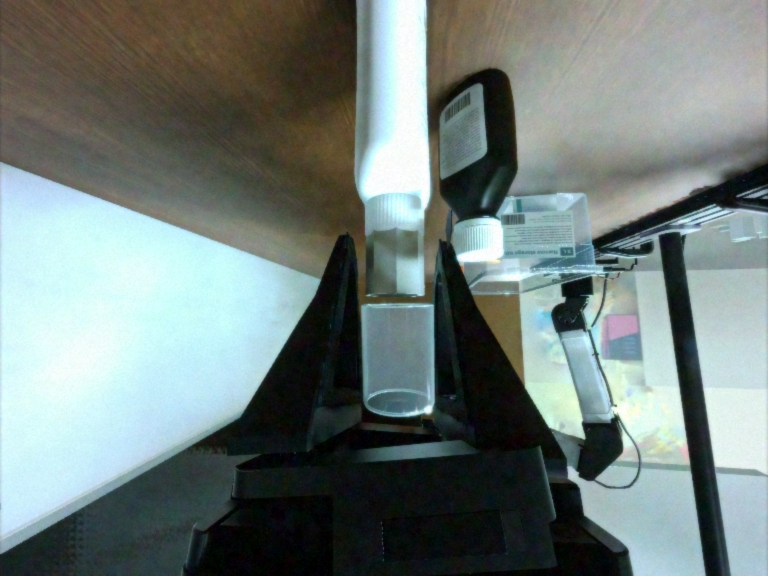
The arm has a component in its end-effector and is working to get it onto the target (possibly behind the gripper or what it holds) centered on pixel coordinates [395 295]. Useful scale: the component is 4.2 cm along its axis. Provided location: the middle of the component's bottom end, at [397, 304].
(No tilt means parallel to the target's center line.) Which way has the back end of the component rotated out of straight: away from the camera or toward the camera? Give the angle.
Away from the camera, 4°

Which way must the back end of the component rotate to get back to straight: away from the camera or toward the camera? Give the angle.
Toward the camera, 4°

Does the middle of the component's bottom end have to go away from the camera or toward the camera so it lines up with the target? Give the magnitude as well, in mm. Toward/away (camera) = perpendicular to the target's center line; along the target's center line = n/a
Can't tell exactly from this view: somewhere between 3 mm toward and 21 mm away. I'd look again from closer, or from another side.

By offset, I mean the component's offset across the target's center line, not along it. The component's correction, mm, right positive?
-1 mm
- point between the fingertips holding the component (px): [396, 244]
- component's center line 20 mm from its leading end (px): [398, 351]
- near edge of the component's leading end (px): [397, 305]
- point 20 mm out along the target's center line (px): [395, 341]
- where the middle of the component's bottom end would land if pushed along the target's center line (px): [397, 294]
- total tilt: 4 degrees
